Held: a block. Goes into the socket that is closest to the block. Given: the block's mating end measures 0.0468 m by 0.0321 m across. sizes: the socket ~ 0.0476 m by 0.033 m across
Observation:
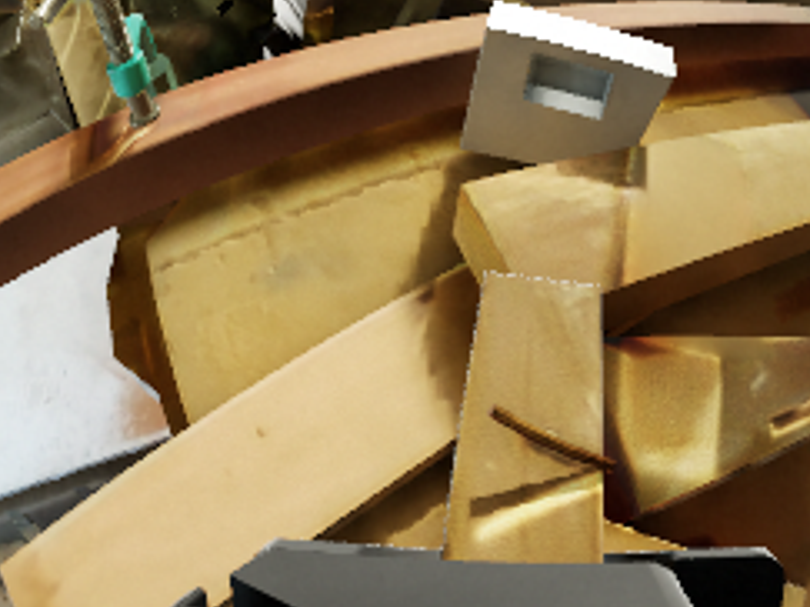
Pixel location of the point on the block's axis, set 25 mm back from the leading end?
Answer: (538, 355)
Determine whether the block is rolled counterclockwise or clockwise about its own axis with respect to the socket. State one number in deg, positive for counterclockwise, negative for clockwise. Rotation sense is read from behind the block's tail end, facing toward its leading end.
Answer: +9
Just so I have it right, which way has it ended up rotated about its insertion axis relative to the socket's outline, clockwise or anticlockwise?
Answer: Anticlockwise
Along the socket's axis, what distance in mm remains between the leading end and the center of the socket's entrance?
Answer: Unclear from this far: probably 126 to 160 mm. A closer look would settle it.
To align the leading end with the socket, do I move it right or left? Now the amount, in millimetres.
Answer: 0.1 mm left
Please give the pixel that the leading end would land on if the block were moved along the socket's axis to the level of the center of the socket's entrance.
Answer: (568, 86)
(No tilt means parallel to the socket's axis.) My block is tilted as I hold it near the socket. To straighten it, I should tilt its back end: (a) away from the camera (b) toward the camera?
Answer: a
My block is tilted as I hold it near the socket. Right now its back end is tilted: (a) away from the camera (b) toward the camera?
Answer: b
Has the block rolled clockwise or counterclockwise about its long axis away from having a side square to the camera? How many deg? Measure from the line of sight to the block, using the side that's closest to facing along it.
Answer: 2 deg clockwise
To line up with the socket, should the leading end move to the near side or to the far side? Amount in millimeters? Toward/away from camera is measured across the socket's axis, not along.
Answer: Hard to tell from this view: probably between 3.0 mm to the near side and 7.0 mm to the far side. I'd look again from closer, or from another side.
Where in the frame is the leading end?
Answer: (543, 307)
